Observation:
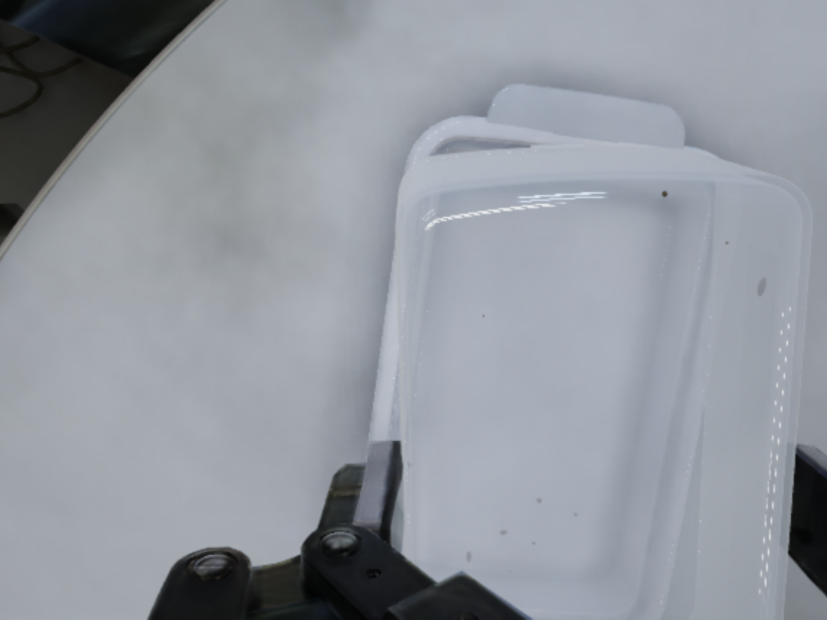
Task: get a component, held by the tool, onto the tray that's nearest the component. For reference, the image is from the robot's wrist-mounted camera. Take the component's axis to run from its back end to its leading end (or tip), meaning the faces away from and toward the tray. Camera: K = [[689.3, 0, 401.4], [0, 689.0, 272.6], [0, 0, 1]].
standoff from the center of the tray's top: 1.0 cm
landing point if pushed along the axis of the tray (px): (546, 396)
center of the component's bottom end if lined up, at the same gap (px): (551, 407)
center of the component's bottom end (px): (554, 406)

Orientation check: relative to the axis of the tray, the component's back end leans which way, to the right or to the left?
left

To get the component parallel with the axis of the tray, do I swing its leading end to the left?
yes

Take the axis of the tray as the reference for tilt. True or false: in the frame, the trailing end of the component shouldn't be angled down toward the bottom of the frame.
True

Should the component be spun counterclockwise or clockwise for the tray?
Clockwise

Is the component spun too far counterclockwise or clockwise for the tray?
Counterclockwise
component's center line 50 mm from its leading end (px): (585, 490)
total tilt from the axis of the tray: 7°
